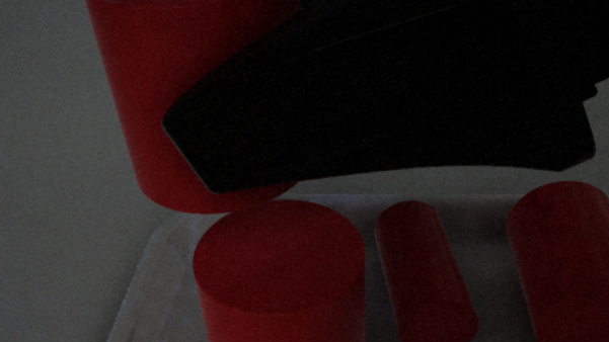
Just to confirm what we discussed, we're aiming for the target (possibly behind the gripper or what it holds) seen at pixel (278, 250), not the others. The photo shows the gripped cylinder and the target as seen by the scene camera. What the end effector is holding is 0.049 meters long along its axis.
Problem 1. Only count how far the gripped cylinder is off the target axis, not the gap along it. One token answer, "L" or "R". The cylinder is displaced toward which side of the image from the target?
L
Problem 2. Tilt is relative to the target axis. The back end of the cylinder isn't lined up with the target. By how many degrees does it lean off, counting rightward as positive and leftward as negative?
-1.7°
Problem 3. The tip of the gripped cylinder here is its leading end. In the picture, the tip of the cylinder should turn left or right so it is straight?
left
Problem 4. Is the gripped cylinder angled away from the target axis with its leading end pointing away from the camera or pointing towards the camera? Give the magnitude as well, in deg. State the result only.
away, 0.1 deg
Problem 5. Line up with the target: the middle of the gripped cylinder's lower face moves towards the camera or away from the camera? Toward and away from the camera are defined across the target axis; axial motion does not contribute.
towards
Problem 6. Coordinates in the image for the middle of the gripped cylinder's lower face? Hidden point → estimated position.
(225, 159)
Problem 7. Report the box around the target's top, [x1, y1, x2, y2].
[191, 198, 363, 314]
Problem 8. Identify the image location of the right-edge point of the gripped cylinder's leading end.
(312, 146)
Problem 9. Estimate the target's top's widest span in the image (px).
173 px
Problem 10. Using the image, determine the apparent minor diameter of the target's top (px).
115 px
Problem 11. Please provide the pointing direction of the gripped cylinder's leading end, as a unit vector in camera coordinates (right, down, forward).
[0.09, 0.81, 0.58]
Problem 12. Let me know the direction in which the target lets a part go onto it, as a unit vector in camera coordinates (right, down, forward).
[0.06, 0.81, 0.58]
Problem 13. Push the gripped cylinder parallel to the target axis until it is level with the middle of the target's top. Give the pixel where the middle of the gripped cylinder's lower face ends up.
(235, 227)
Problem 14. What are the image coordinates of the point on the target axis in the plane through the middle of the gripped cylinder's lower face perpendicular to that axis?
(271, 180)
